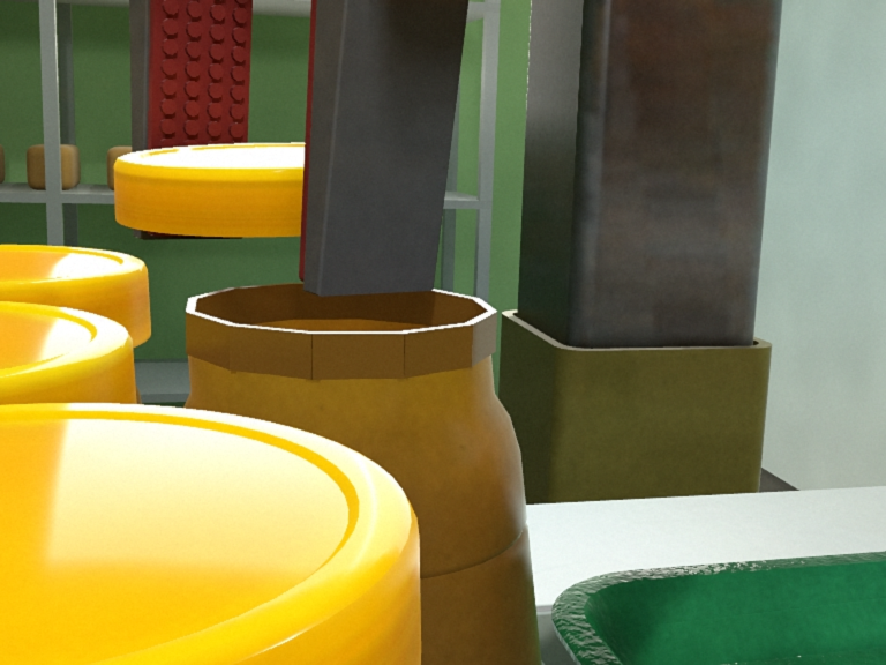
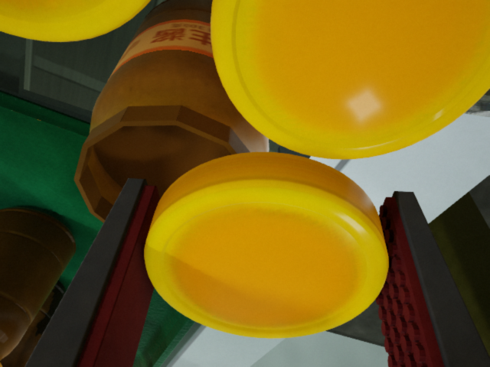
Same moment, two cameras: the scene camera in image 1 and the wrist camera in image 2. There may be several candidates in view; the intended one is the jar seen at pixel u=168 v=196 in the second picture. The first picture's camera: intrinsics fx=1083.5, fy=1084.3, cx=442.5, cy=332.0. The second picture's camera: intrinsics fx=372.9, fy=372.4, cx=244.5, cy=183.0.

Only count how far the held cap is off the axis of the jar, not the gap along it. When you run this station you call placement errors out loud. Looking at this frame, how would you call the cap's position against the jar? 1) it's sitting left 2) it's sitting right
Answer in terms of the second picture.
2
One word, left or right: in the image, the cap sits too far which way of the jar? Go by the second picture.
right
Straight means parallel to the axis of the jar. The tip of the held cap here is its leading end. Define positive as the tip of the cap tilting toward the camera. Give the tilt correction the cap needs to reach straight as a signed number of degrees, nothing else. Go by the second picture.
3
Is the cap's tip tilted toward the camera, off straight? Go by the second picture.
No.
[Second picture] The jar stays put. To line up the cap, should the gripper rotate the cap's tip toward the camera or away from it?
Rotate the tip 3° toward the camera.
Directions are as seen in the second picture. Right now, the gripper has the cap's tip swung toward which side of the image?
Right
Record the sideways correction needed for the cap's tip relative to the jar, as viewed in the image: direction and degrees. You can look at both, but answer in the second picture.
Left, 2°
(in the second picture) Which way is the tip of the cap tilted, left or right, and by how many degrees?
Right, 2 degrees
